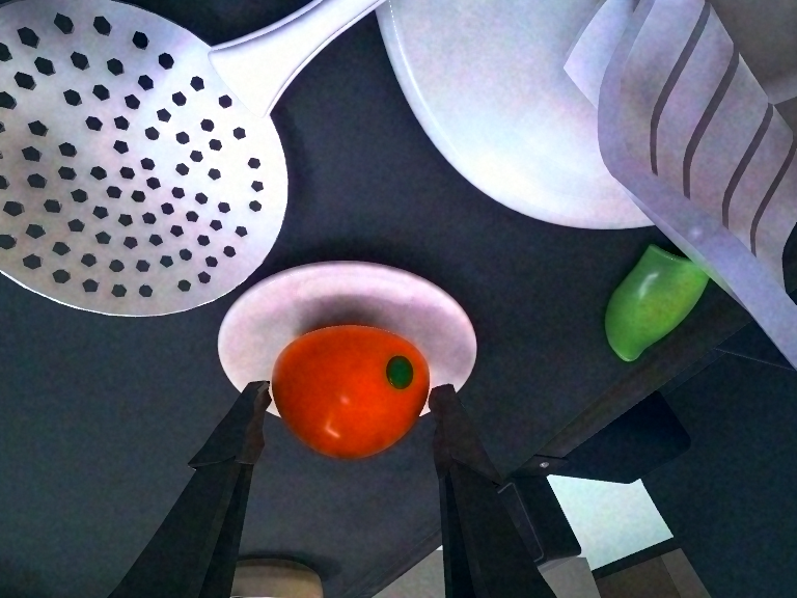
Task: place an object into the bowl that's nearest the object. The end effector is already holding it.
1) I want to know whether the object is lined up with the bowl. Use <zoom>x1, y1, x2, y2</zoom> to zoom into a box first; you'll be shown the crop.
<zoom>140, 130, 530, 520</zoom>
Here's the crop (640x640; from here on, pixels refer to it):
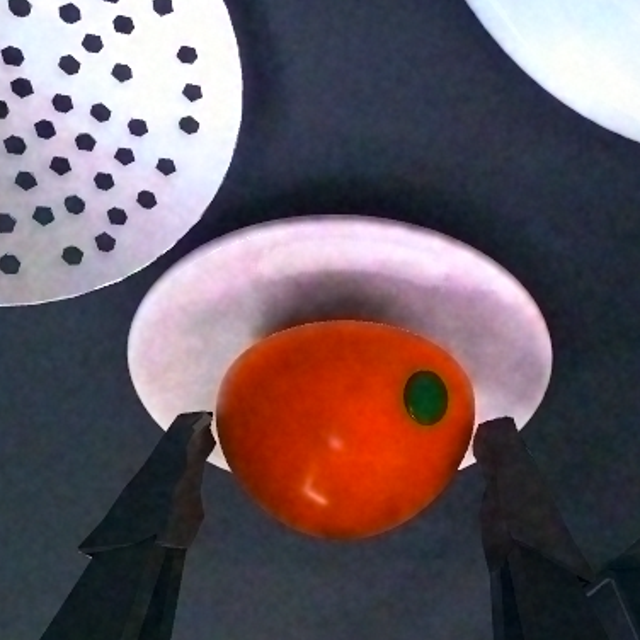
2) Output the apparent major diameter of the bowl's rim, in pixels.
383
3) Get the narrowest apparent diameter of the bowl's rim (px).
241
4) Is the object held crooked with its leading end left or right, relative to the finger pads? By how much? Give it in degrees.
0°
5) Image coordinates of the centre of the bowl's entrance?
[346, 389]
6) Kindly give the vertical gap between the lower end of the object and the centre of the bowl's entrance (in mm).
8.5
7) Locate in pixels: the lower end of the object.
[348, 409]
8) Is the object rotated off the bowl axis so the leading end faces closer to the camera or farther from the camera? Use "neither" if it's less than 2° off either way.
neither
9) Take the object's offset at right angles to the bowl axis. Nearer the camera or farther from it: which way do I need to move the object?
Farther from it.
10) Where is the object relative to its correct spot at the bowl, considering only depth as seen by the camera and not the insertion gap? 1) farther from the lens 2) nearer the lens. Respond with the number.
2
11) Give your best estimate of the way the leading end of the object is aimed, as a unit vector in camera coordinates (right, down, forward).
[-0.05, -0.65, 0.76]
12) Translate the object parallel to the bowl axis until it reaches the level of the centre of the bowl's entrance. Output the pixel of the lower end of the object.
[349, 380]
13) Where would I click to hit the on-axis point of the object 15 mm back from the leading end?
[345, 467]
